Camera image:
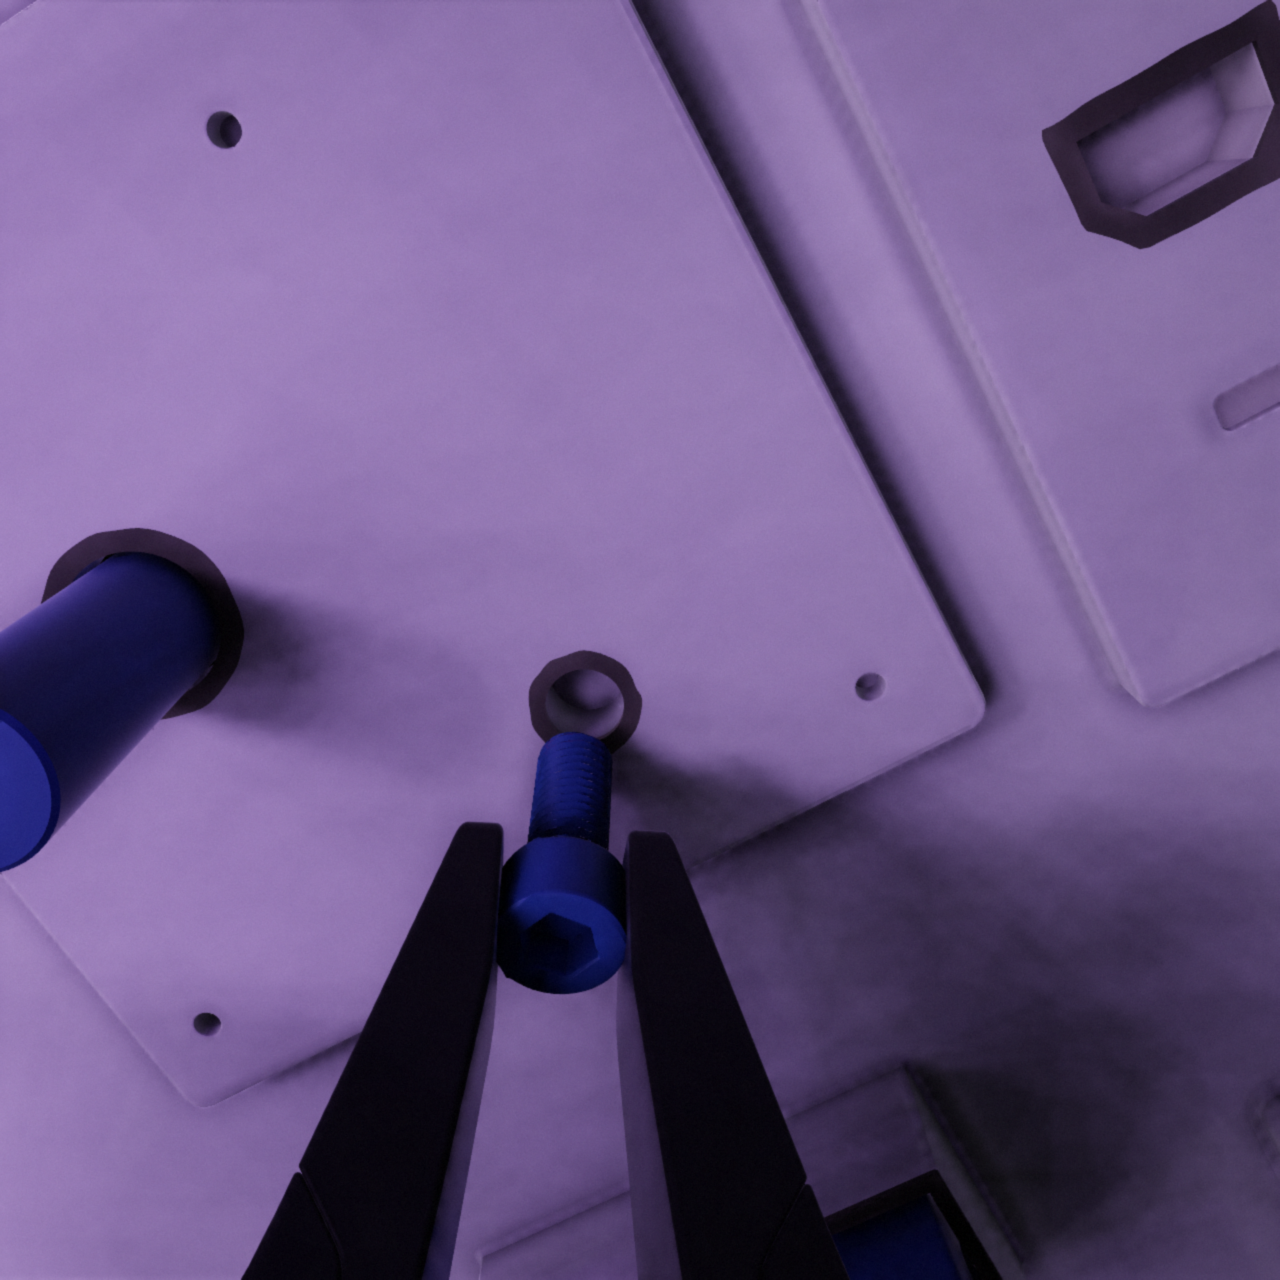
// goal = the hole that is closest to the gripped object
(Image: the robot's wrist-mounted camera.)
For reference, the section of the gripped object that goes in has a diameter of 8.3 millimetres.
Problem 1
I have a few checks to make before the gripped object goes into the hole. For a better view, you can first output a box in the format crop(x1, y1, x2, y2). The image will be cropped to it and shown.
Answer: crop(370, 610, 800, 1040)
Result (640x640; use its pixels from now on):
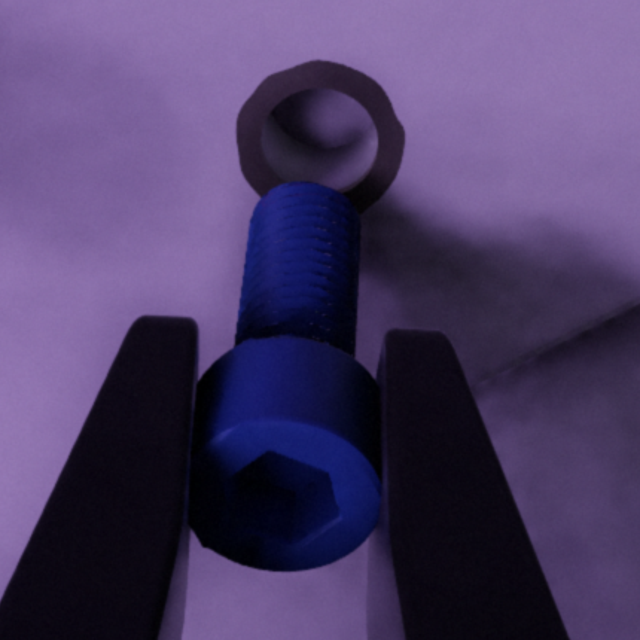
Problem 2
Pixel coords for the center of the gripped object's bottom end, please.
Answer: (305,221)
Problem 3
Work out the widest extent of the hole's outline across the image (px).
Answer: 117 px
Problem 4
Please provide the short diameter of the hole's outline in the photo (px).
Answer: 108 px
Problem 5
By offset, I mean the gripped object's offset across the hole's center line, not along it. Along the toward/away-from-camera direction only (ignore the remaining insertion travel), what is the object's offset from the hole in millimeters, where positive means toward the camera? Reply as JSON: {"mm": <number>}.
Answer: {"mm": -4.5}
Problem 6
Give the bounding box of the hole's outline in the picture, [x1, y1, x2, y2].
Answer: [261, 87, 378, 196]
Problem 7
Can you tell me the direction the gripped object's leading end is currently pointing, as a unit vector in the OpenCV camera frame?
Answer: [0.01, -0.50, 0.87]
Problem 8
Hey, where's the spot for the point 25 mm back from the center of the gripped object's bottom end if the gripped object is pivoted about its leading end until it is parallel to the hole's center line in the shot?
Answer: (288,391)
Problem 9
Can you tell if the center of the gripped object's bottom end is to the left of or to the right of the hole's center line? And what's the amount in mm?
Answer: Left, 0.4 mm
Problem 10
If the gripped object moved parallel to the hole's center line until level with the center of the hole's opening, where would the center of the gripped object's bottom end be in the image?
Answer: (308,197)
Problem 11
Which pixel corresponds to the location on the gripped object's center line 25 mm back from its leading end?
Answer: (284,455)
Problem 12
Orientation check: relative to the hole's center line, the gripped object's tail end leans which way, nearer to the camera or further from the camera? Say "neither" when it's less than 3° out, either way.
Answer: Further
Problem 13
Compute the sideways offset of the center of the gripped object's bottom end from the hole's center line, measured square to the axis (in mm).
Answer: 4.5 mm
